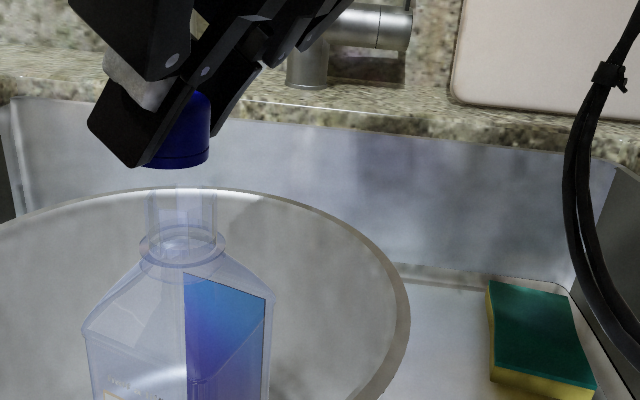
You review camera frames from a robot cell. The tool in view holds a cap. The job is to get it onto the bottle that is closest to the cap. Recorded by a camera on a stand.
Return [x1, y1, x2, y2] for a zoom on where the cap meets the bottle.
[70, 50, 270, 250]
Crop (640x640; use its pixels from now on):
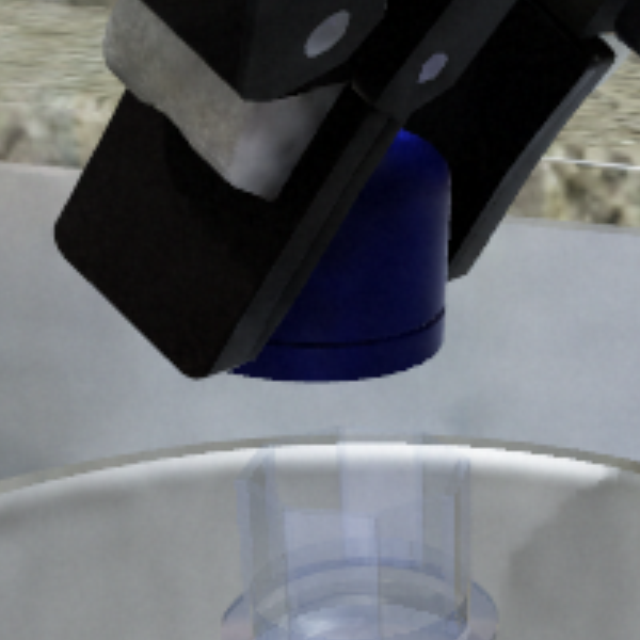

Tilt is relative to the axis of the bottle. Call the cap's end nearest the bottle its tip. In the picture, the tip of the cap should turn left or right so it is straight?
right

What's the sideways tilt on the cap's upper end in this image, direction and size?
Right, 3.4°

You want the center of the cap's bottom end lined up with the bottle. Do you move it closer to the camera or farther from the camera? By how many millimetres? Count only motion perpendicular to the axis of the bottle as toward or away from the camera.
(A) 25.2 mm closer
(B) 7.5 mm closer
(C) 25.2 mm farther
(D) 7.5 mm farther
B

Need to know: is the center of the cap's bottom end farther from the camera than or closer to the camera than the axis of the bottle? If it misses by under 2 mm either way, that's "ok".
farther

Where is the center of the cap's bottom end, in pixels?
(302, 327)

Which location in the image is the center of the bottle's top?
(355, 468)

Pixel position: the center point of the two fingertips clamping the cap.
(280, 275)

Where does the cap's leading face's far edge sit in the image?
(302, 281)

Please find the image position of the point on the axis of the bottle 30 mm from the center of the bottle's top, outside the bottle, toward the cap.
(347, 212)

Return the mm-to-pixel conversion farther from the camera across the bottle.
3.6

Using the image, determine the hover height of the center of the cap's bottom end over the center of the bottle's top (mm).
14.4 mm

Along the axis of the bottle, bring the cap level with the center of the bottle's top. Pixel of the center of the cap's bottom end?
(307, 443)

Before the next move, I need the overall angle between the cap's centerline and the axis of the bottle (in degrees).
3.7°
